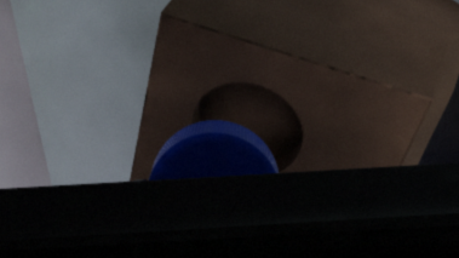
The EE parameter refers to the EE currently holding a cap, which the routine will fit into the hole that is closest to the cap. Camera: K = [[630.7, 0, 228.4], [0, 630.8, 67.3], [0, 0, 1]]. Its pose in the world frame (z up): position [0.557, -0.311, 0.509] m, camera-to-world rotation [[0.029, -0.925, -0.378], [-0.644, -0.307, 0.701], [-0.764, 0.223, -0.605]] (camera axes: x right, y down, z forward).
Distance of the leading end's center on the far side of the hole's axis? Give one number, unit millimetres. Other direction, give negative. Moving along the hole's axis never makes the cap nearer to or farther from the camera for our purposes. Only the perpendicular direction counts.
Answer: -8.0
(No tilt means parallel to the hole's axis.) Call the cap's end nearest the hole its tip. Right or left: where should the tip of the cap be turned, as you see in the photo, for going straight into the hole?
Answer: right
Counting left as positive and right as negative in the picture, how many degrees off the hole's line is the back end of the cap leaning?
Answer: -5°
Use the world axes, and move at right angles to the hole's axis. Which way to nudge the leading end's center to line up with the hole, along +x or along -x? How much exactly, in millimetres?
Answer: -x, 8.4 mm
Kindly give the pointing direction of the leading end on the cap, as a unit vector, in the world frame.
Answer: [-0.25, 0.73, -0.64]
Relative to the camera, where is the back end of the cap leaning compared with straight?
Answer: Toward the camera
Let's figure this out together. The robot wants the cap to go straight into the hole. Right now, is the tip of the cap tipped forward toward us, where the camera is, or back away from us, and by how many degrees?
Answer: Back away from us, 24 degrees.
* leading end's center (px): (215, 182)
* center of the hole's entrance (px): (246, 131)
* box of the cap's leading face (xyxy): [151, 119, 279, 243]
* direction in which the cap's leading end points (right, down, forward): [0.01, -0.13, 0.99]
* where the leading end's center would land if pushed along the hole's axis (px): (245, 106)
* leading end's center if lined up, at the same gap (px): (216, 210)
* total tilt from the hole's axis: 25 degrees
